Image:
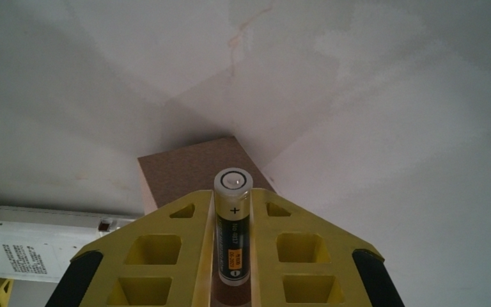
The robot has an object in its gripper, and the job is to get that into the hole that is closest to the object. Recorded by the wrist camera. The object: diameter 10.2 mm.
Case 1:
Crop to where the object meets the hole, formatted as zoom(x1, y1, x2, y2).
zoom(170, 137, 340, 307)
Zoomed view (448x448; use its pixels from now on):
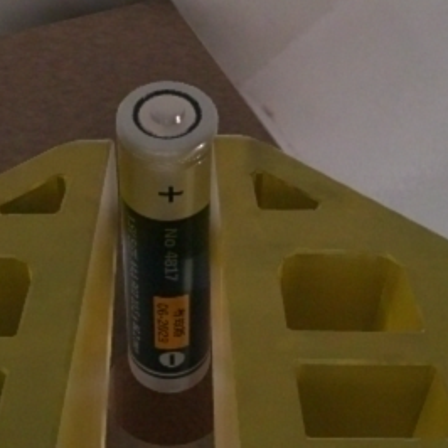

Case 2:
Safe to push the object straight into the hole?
No. Tilt the object's tail end 4 degrees farther from the camera, pivoting on its leading end. Then guide it straight in.
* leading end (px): (169, 359)
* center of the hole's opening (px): (168, 389)
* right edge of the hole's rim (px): (232, 391)
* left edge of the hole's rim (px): (105, 387)
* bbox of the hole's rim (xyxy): [105, 338, 232, 445]
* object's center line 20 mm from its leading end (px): (168, 260)
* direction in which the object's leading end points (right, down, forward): [-0.01, 0.75, 0.66]
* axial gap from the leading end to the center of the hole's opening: 3 mm
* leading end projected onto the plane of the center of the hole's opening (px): (169, 376)
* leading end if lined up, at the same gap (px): (169, 373)
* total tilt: 4 degrees
